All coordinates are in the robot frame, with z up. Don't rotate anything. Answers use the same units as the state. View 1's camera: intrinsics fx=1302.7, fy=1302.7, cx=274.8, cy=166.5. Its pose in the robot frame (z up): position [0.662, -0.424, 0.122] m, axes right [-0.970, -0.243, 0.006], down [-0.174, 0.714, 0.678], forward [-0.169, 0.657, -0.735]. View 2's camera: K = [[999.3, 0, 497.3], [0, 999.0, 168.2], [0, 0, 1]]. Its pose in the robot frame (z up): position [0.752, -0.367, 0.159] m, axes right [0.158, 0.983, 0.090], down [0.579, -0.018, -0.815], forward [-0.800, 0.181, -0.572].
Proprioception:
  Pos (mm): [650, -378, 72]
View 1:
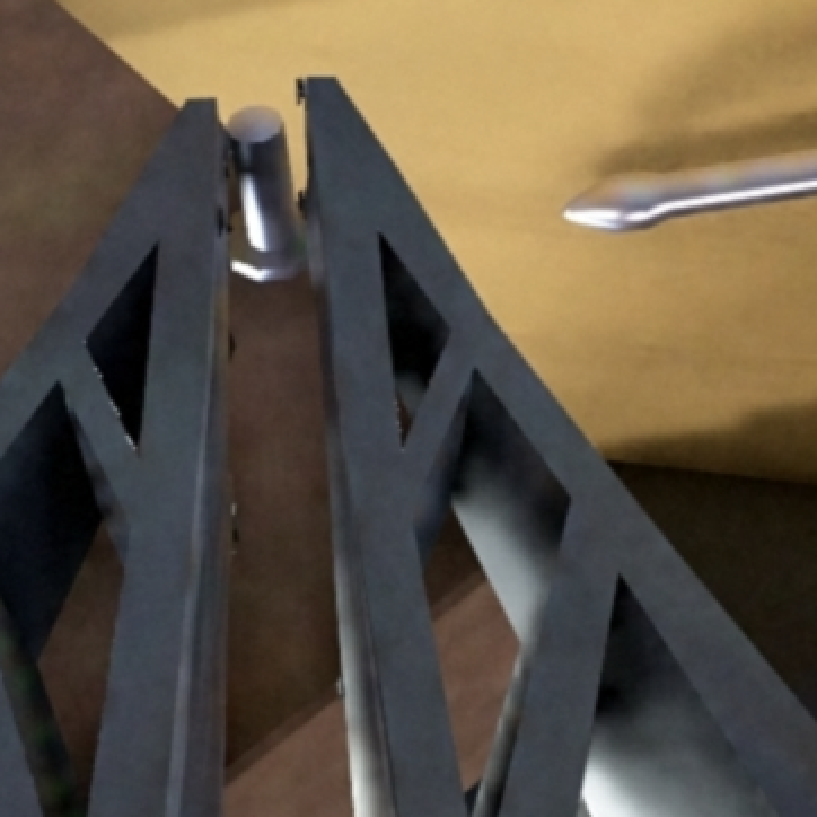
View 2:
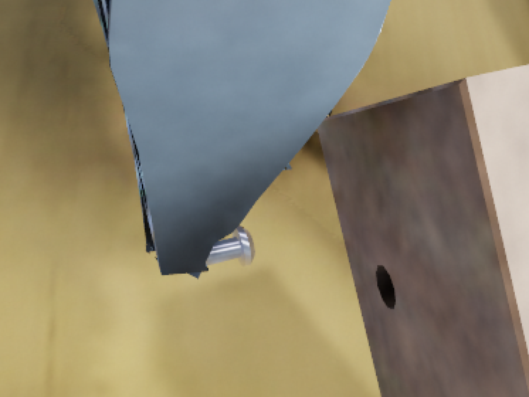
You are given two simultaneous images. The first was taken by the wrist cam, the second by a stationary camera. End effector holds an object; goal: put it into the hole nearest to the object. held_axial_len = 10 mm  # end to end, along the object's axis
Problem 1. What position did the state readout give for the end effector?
[650, -378, 72]

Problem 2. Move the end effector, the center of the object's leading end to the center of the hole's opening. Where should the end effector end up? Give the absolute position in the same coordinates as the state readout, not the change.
[652, -361, 65]
